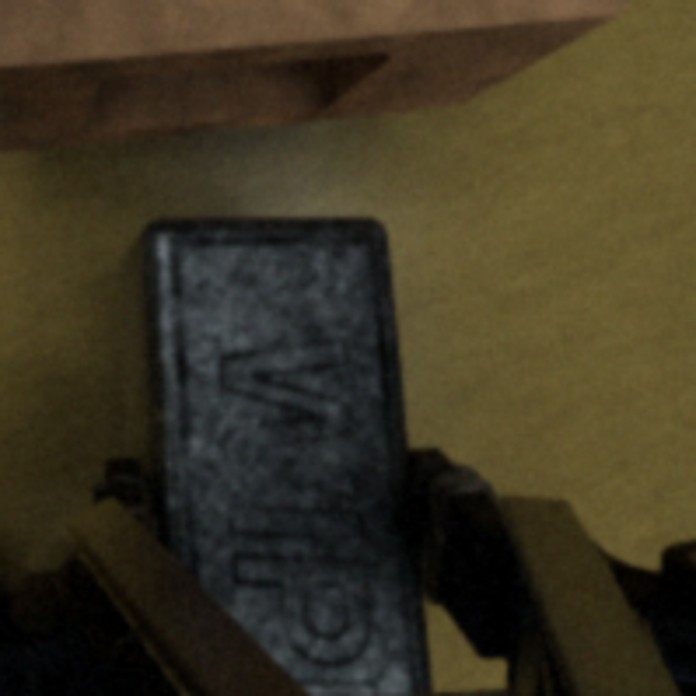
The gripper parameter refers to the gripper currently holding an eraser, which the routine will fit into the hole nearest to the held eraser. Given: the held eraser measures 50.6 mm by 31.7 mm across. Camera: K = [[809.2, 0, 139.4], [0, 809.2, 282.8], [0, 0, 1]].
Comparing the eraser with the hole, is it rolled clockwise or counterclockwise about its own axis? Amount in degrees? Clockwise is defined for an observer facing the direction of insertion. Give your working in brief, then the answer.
Across its leading end, its midline runs from [133, 231] to [352, 229]
Matched to the hole, that would run from [133, 232] to [353, 229]
So it's rolled about 2° clockwise
Answer: clockwise, 2 deg
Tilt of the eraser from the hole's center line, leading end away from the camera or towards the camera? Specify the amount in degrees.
away, 5 deg
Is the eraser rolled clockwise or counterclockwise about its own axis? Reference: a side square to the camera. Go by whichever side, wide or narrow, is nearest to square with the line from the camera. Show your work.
Across its leading end, its midline runs from [133, 231] to [352, 229]
Square to the camera, that would run from [133, 240] to [363, 221]
So it's rolled about 19° clockwise
Answer: clockwise
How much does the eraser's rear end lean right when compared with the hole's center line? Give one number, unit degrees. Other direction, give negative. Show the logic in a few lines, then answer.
Leading end at [245, 230]
50 mm back along its center line: [264, 474]
If it were straight, that would be at [283, 469]
The difference has a component of 19.6 px left
At about 4.97 px/mm, that's 19.6 / 4.97 = 3.9 mm
Its rear end leans asin(3.9 / 50) = 4° that way, so its leading end points right
Answer: -4
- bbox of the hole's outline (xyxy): [79, 51, 399, 135]
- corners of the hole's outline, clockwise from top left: [97, 78], [399, 51], [323, 111], [79, 135]
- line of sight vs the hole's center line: 74 deg
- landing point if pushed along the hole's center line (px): [229, 124]
